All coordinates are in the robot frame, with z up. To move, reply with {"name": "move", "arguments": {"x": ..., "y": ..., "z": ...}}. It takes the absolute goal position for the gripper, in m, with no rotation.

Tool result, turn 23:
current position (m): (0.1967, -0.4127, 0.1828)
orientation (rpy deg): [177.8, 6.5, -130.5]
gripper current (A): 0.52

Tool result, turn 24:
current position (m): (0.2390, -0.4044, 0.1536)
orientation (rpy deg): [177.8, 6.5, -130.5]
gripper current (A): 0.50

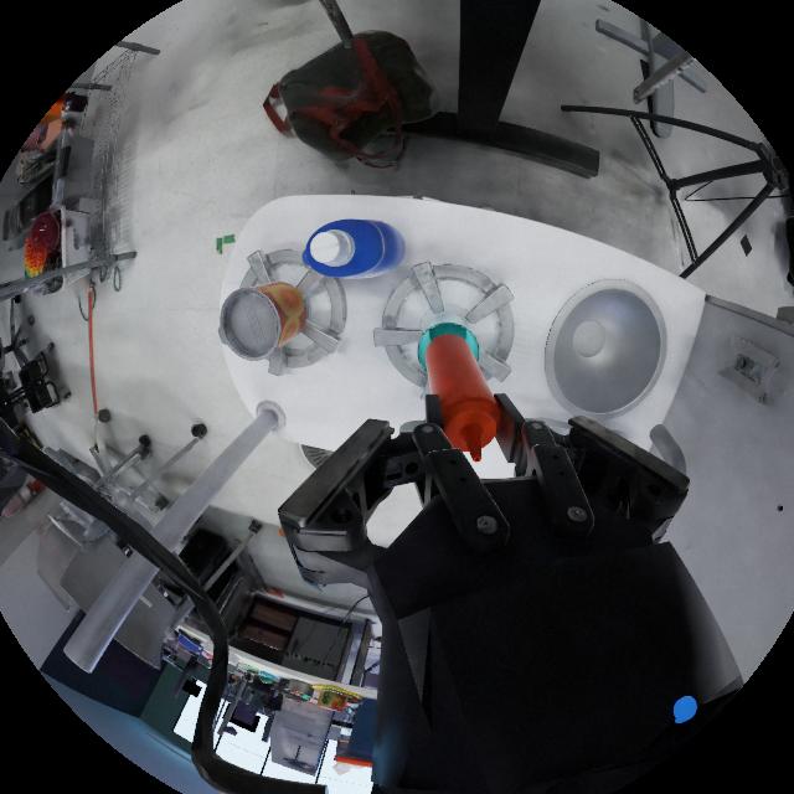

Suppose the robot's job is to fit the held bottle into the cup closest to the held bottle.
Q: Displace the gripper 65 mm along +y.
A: {"name": "move", "arguments": {"x": 0.2390, "y": -0.3394, "z": 0.1536}}

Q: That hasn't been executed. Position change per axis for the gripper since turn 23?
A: (0.0423, 0.0083, -0.0292)
